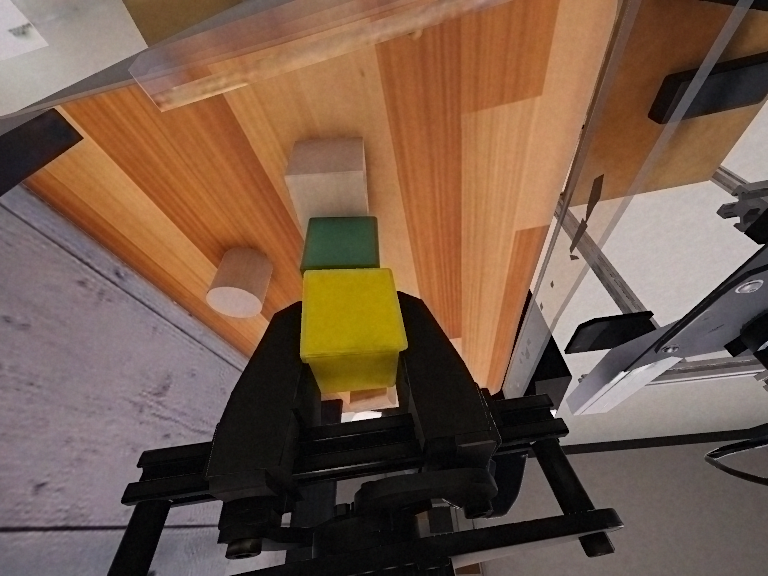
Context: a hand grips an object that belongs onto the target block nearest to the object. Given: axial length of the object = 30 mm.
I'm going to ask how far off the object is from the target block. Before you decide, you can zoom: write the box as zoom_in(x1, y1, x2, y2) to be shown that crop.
zoom_in(240, 210, 430, 400)
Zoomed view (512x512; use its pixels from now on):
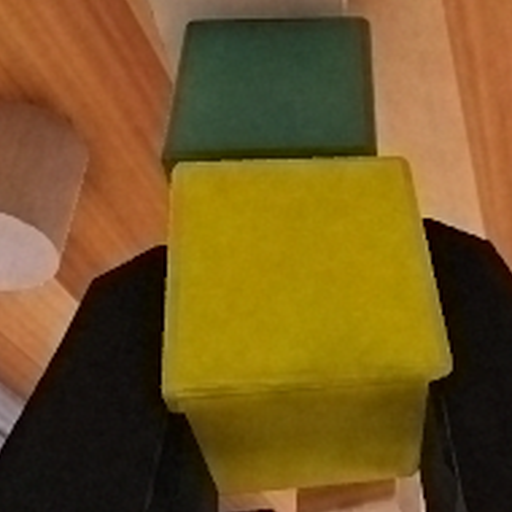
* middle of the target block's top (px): (278,227)
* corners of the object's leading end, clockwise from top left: (170,157), (410,151), (387,280), (192,291)
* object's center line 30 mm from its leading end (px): (309,439)
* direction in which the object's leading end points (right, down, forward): [-0.14, -0.76, 0.63]
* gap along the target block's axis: 3.2 mm
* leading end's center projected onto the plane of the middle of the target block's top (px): (293,208)
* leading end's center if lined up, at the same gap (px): (277,245)
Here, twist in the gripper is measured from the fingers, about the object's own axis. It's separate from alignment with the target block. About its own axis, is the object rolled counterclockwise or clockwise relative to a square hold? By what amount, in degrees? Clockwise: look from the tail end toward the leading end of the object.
clockwise, 5 deg
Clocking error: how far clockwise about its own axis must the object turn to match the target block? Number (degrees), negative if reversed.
-5
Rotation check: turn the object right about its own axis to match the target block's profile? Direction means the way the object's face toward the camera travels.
no
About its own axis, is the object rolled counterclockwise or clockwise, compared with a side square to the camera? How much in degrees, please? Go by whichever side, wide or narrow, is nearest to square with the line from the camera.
clockwise, 3 deg
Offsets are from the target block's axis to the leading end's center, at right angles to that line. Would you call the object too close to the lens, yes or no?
Yes
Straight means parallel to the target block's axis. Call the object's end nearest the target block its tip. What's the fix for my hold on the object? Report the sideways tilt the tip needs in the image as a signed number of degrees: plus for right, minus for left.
5°
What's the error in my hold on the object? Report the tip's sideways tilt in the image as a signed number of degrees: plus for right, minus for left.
-5°
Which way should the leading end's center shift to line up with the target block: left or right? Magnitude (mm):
left, 1.9 mm
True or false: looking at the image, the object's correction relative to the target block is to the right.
False
